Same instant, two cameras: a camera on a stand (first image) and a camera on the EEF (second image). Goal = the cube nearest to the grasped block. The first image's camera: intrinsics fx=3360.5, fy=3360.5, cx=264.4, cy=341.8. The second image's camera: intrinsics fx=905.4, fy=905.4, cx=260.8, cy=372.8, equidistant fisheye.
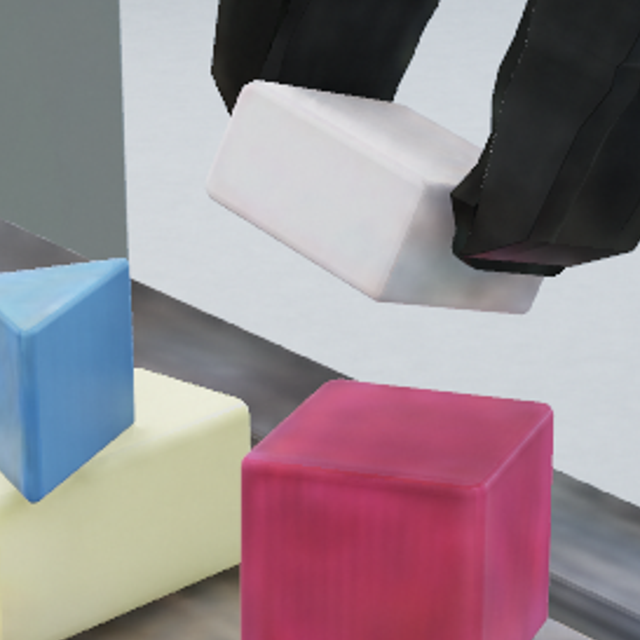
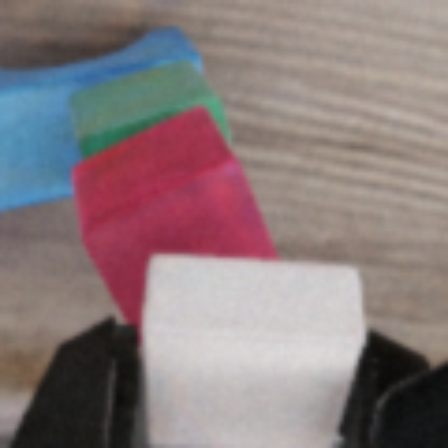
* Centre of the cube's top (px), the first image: [399, 427]
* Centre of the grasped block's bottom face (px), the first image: [364, 256]
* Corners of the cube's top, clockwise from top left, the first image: [235, 457], [326, 372], [556, 398], [478, 487]
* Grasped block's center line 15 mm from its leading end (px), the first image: [412, 140]
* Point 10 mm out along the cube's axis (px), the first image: [398, 348]
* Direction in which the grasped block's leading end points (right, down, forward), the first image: [-0.36, 0.90, 0.25]
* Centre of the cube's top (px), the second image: [191, 265]
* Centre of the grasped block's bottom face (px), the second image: [247, 321]
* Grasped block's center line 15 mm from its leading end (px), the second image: [246, 399]
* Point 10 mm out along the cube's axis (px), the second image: [202, 294]
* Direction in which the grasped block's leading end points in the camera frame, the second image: [0.00, -0.80, 0.60]
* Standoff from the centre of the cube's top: 0.0204 m
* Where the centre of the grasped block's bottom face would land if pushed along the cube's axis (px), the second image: [218, 260]
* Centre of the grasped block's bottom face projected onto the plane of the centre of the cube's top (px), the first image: [366, 419]
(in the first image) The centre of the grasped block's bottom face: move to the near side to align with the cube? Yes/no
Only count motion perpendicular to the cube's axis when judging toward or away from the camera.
Yes
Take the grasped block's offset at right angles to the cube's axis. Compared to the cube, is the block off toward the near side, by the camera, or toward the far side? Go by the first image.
Toward the far side, 2.9 mm.
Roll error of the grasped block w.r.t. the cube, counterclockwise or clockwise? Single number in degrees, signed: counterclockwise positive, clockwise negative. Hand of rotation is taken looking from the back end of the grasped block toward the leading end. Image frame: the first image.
-23
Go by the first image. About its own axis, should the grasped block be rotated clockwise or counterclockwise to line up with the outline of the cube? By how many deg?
Counterclockwise, 23°
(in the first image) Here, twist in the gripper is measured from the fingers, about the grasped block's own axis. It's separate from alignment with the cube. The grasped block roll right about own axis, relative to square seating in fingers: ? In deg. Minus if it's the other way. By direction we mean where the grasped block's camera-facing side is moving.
-1
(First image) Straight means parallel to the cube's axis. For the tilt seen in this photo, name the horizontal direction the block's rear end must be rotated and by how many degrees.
Left, 22°
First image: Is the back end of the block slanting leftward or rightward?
It slants rightward.
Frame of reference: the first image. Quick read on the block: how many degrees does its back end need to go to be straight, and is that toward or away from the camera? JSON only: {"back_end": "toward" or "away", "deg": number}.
{"back_end": "toward", "deg": 4}
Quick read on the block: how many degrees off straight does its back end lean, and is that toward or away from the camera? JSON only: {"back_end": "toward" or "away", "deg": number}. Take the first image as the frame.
{"back_end": "away", "deg": 4}
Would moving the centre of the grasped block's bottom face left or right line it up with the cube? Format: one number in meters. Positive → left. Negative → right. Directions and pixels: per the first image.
-0.0039
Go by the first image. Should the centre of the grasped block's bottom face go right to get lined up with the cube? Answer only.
Yes
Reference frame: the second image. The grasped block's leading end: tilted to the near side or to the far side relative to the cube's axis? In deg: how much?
Near side, 12°
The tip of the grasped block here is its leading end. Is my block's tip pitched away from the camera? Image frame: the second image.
No.
